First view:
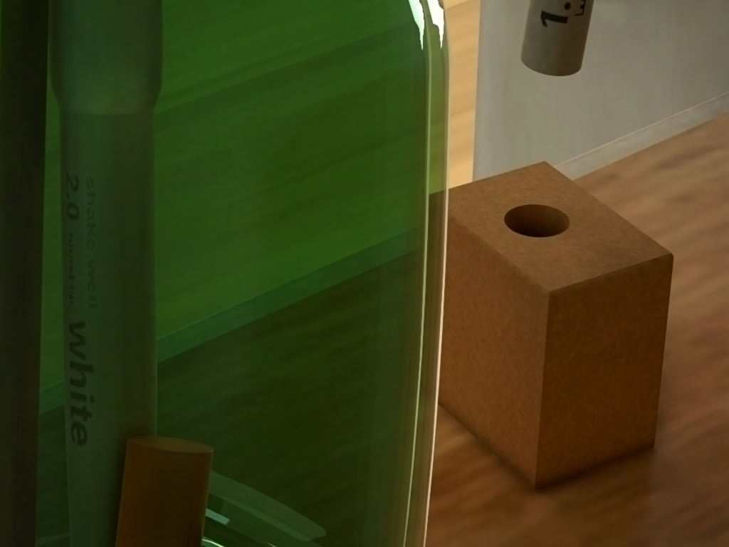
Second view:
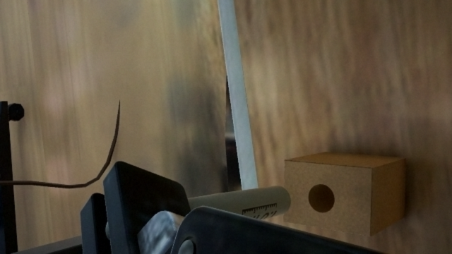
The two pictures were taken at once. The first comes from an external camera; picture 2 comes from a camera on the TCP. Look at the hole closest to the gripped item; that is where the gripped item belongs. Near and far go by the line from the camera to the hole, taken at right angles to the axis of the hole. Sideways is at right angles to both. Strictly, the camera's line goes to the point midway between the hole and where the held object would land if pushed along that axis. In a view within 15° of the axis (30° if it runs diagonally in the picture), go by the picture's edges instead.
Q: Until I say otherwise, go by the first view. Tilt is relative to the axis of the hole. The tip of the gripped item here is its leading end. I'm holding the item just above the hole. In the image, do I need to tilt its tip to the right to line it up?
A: Yes
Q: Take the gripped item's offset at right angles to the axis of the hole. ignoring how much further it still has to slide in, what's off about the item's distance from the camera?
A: it's too far
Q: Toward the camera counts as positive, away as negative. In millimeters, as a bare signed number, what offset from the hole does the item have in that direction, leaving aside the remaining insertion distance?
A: -5.1
